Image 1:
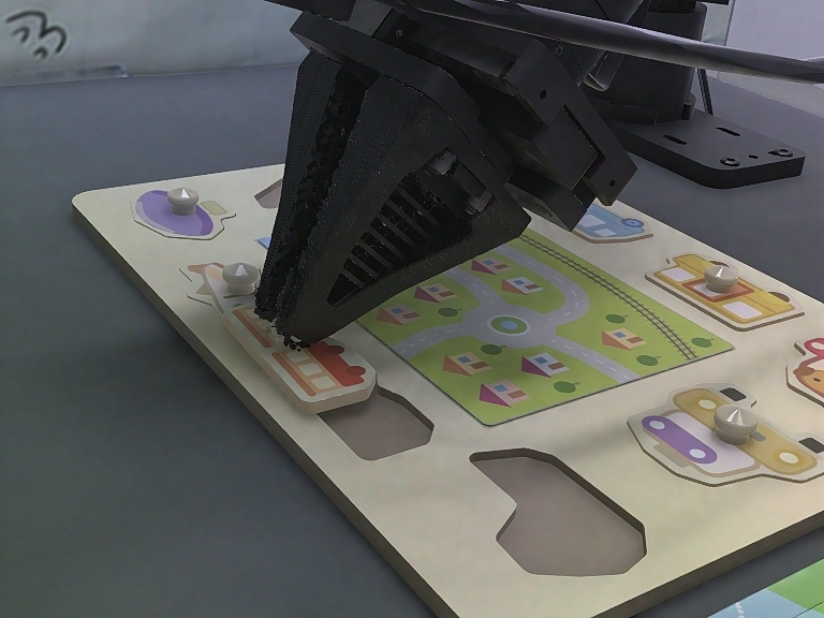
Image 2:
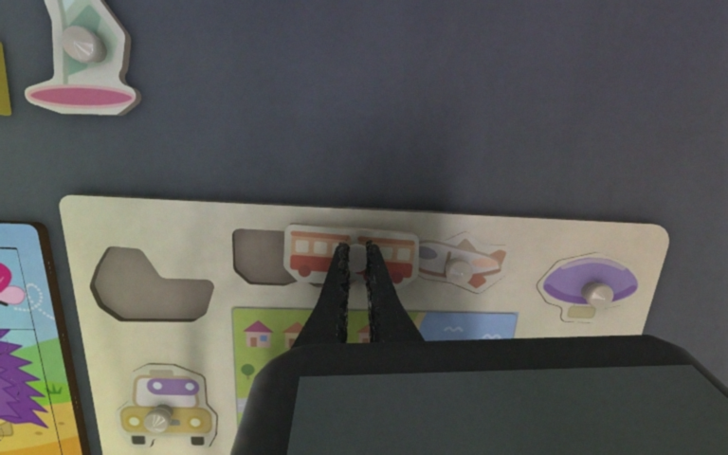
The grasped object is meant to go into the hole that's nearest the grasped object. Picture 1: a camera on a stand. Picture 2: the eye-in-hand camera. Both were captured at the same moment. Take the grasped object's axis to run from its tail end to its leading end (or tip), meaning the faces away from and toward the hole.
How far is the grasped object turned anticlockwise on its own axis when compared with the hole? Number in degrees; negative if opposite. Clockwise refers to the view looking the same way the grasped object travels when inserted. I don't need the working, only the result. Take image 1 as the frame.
-1
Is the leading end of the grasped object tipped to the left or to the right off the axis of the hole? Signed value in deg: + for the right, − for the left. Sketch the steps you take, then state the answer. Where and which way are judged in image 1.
Leading end at (298, 354)
10 mm back along its center line: (299, 326)
If it were straight, that would be at (299, 326)
The difference has a component of 0.4 px to the left
At about 3.32 px/mm, that's 0.4 / 3.32 = 0.1 mm
Its tail end leans asin(0.1 / 10) = 1° that way, so its leading end points to the right
Answer: +1
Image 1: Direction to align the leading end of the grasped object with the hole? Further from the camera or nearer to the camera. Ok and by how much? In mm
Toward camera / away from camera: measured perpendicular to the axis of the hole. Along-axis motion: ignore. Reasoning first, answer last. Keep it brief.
Image 1: leading end at (298, 354), hole at (350, 395)
Image 2: leading end at (352, 255), hole at (300, 259)
Let g be the gap along the axis, d the offset away from image 1's camera, and s the offset to the right in image 1
s ≈ -16.0 mm
In image 1 it looks 11.4 mm out along the axis: 0.85 g + 0.53 d + 0.02 s = 11.4
In image 2 it looks 21.6 mm across the axis (right is positive): 0.99 d - 0.17 s = 21.6
Solving: g = 1.9 mm, d = 19.1 mm
Answer: 19.1 mm nearer
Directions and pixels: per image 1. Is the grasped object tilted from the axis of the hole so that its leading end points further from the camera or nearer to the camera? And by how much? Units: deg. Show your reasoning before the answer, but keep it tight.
If it were straight, the grasped object would be seen about 60° from end-on
It's seen about 60° from end-on
Its tail end leans 60 - 60 = 0°
Answer: 0 deg
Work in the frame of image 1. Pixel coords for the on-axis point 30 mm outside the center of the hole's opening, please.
(356, 303)
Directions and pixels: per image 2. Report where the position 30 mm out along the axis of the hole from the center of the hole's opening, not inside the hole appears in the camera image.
(288, 286)
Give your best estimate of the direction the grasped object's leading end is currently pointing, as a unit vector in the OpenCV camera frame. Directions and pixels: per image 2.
[-0.05, -0.22, 0.97]
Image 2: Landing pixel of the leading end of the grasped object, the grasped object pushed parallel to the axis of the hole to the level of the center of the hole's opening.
(352, 254)
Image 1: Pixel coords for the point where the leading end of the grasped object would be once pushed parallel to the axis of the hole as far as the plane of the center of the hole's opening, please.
(298, 359)
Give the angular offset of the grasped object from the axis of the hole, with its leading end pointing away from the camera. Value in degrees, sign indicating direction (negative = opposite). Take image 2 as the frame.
+1
